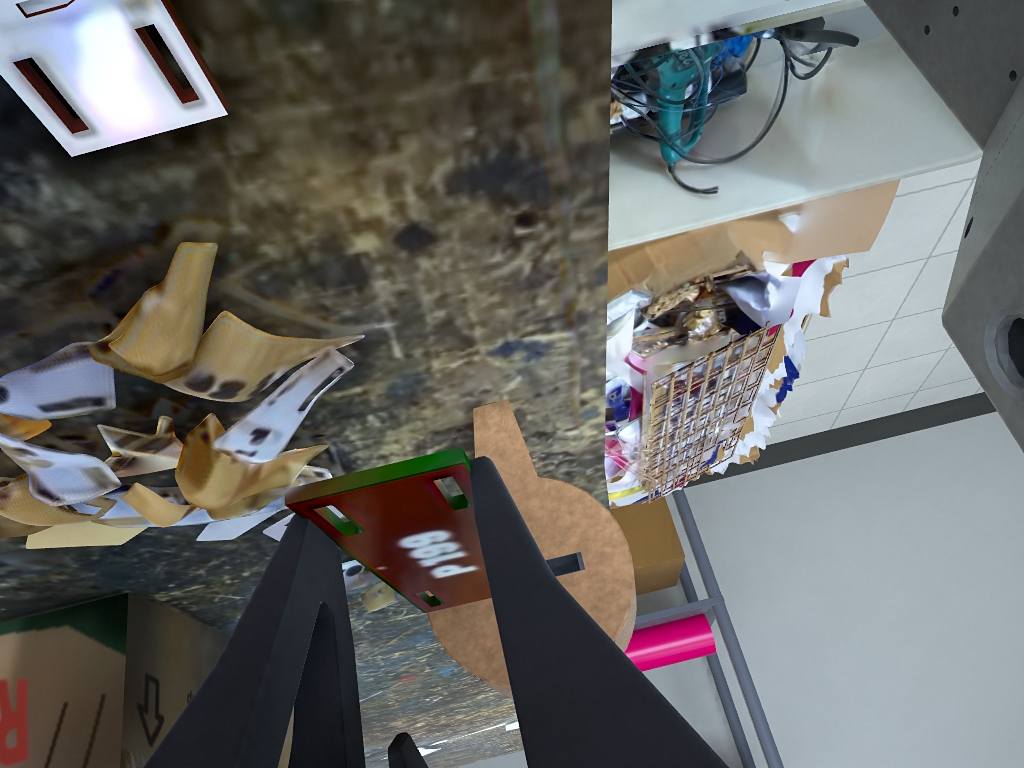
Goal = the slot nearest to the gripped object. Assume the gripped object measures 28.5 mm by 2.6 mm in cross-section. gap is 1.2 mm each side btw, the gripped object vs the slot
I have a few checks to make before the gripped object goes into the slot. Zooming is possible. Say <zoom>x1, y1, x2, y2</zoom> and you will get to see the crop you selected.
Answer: <zoom>280, 400, 640, 760</zoom>
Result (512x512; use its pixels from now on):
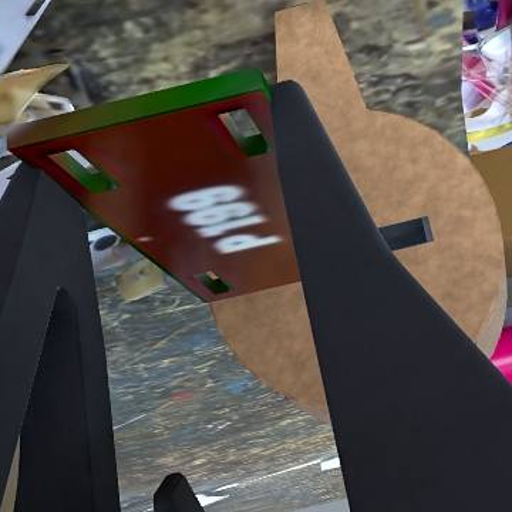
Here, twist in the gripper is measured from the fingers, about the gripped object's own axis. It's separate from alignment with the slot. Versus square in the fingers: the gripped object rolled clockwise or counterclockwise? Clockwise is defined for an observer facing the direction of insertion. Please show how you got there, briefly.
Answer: Across its leading end, its midline runs from (204, 296) to (363, 259)
Square in the fingers, that would run from (204, 299) to (362, 256)
So it's rolled about 2° clockwise
So: clockwise
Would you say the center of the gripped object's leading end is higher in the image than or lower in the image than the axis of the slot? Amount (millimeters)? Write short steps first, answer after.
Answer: Leading end at (283, 277), slot at (350, 248)
Gap along the axis ≈ 29.0 mm
Pushed straight in, it lands at (313, 313)
Its miss has a component of 63.6 px toward the bottom of the picture
Scale that way ≈ 5.09 px/mm
Offset = 63.6 / 5.09 = 12.5 mm
So: lower, 12.5 mm
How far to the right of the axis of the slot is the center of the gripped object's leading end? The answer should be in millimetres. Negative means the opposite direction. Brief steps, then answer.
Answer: Leading end at (283, 277), slot at (350, 248)
Gap along the axis ≈ 29.0 mm
Pushed straight in, it lands at (313, 313)
Its miss has a component of 36.5 px left
Scale that way ≈ 4.96 px/mm
Offset = 36.5 / 4.96 = 7.4 mm
So: -7.4
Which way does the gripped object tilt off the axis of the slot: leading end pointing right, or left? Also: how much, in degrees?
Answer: 0°
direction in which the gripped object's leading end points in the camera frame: [0.17, 0.47, 0.86]
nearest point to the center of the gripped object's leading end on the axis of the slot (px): (325, 205)
